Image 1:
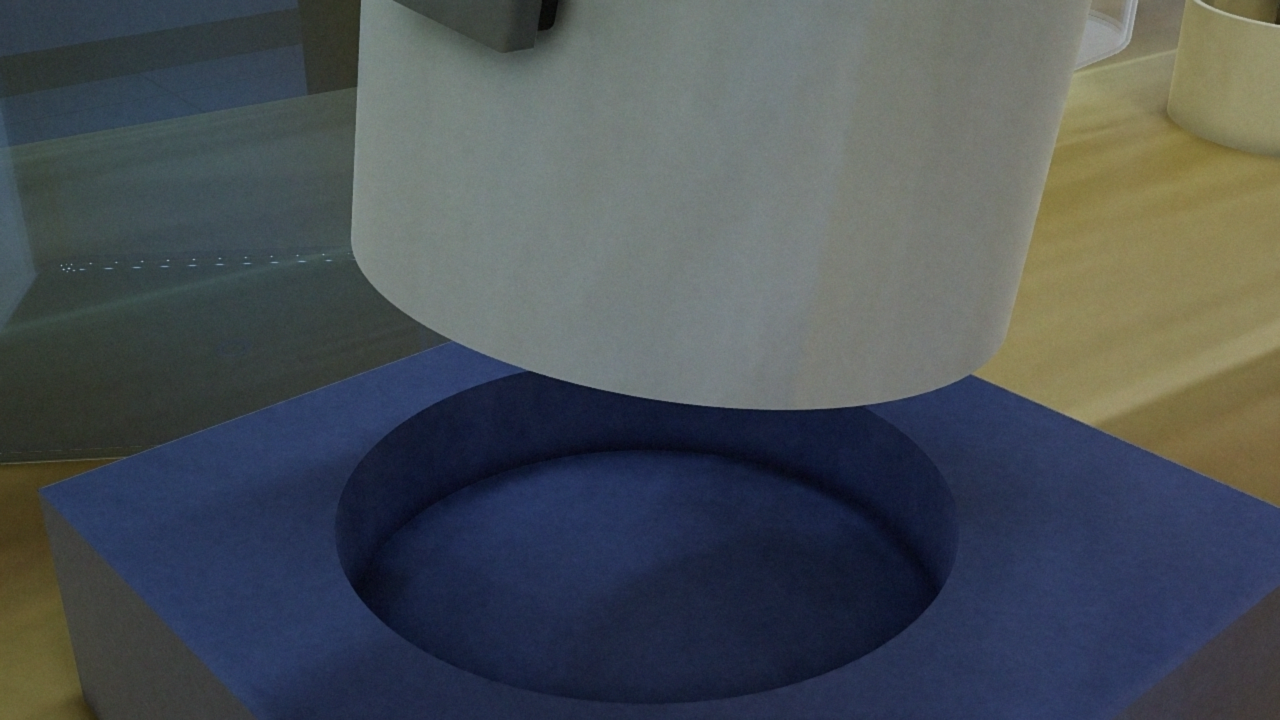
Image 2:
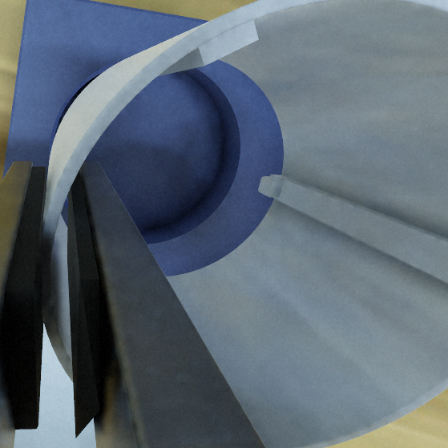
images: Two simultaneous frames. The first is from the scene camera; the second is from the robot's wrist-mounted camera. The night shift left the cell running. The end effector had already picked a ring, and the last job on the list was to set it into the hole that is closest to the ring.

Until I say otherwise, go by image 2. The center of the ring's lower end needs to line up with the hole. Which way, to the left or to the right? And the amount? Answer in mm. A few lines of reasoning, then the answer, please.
Leading end at (168, 177), hole at (142, 156)
Gap along the axis ≈ 35.8 mm
Pushed straight in, it lands at (150, 162)
Its miss has a component of 8.1 px to the right
Scale that way ≈ 2.25 px/mm
Offset = 8.1 / 2.25 = 3.6 mm
Answer: 3.6 mm left
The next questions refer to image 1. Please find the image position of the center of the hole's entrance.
(646, 498)
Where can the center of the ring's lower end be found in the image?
(682, 255)
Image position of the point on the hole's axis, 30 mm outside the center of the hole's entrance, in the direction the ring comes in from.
(647, 301)
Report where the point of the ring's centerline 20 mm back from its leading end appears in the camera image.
(704, 103)
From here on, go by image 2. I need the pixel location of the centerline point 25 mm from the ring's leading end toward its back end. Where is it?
(199, 201)
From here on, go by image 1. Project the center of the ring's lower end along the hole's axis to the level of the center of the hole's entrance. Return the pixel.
(678, 494)
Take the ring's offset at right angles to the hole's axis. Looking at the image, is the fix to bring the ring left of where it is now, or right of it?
The fix is to bring it left.
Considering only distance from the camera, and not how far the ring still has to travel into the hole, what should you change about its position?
Move it closer to the camera
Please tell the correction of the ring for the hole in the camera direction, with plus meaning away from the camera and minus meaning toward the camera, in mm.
-1.2 mm
